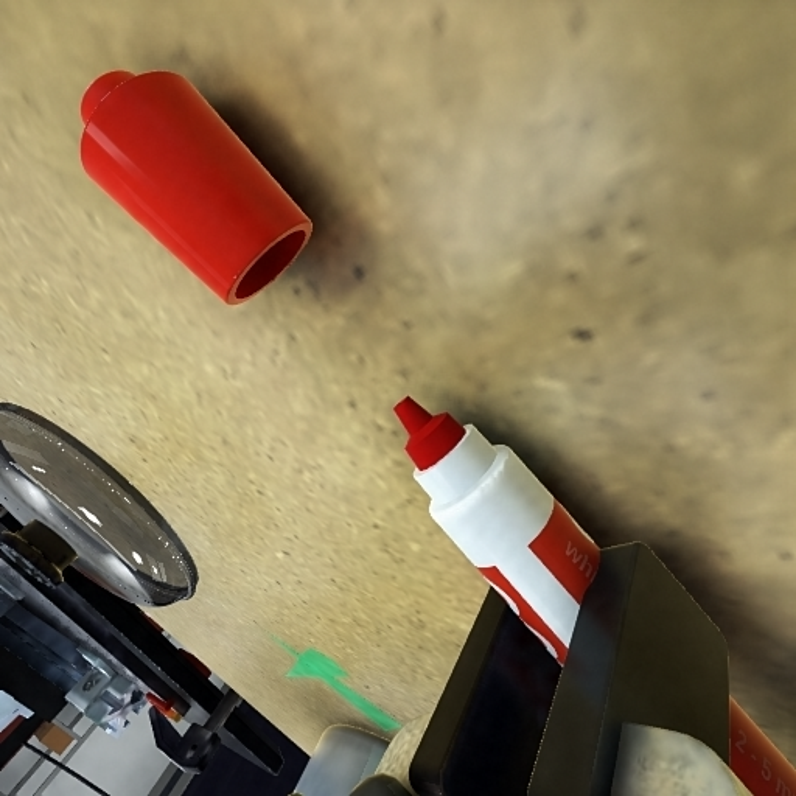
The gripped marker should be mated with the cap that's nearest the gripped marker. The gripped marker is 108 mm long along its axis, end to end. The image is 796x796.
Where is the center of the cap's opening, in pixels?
(271, 265)
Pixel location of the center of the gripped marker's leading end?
(400, 402)
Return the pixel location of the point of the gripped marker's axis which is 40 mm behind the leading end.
(564, 588)
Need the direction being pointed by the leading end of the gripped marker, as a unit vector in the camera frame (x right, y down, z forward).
[-0.66, -0.75, -0.05]
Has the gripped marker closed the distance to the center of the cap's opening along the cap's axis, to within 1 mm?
no
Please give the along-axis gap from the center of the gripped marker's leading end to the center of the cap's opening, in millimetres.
27.2 mm
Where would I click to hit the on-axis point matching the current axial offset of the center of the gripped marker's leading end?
(404, 402)
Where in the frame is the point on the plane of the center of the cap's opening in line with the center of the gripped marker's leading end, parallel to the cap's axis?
(272, 271)
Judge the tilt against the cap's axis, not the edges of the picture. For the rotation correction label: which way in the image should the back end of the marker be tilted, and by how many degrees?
Right, 3°
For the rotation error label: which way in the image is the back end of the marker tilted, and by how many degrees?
Left, 3°
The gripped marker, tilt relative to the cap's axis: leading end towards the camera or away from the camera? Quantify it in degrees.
away, 6°
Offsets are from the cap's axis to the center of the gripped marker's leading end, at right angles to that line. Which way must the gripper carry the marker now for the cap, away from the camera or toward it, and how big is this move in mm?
Toward the camera, 3.0 mm.
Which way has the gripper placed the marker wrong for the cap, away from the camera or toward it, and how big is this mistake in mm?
Away from the camera, 3.0 mm.
